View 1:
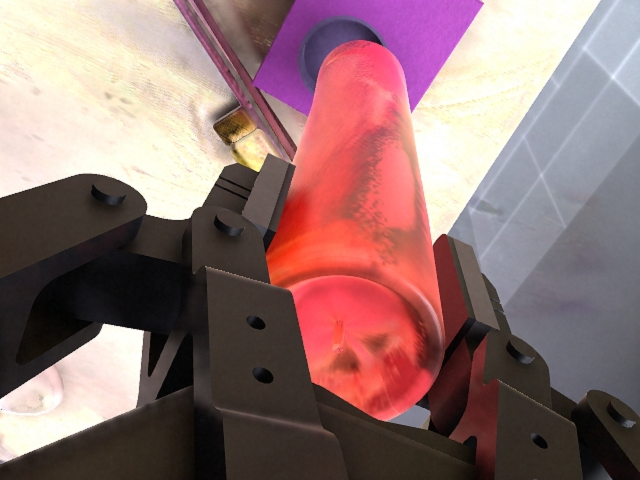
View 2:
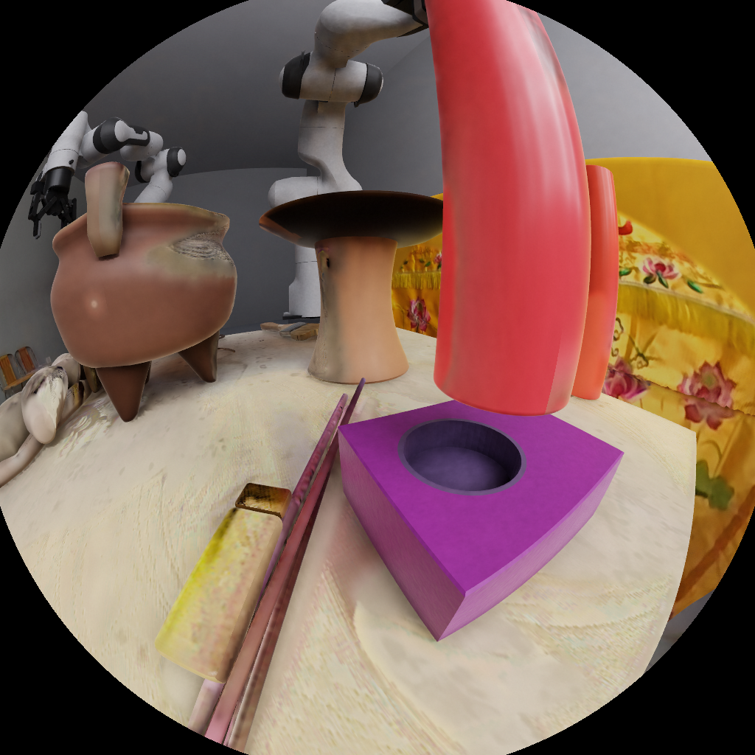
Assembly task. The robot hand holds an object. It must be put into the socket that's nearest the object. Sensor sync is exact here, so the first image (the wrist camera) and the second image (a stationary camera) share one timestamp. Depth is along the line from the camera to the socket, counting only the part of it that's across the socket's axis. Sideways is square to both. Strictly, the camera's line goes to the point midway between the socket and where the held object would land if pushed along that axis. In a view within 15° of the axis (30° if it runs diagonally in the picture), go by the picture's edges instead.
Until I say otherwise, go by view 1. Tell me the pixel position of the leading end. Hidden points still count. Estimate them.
(361,83)
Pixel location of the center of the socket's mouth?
(343,62)
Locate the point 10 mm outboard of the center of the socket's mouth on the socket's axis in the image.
(342,68)
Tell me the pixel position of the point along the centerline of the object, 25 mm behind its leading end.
(359,100)
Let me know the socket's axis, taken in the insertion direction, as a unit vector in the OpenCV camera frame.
[0.08, -0.48, 0.87]
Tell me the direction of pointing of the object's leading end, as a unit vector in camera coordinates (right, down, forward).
[0.09, -0.46, 0.88]
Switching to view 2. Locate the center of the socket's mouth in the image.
(463,449)
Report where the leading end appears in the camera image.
(501,387)
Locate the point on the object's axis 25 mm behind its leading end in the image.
(511,289)
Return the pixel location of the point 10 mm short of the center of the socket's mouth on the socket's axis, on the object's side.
(467,421)
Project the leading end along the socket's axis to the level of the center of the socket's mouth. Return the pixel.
(486,461)
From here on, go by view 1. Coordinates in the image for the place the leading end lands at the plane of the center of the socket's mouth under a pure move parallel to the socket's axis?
(362,69)
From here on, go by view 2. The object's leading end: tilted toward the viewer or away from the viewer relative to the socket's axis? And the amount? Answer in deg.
Toward, 1°
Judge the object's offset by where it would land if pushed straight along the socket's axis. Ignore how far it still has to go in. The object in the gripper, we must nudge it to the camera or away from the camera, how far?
Away from the camera, 4 mm.
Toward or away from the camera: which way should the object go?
Away from the camera
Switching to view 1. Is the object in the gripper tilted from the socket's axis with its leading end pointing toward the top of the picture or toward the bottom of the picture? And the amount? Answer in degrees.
Down, 1°
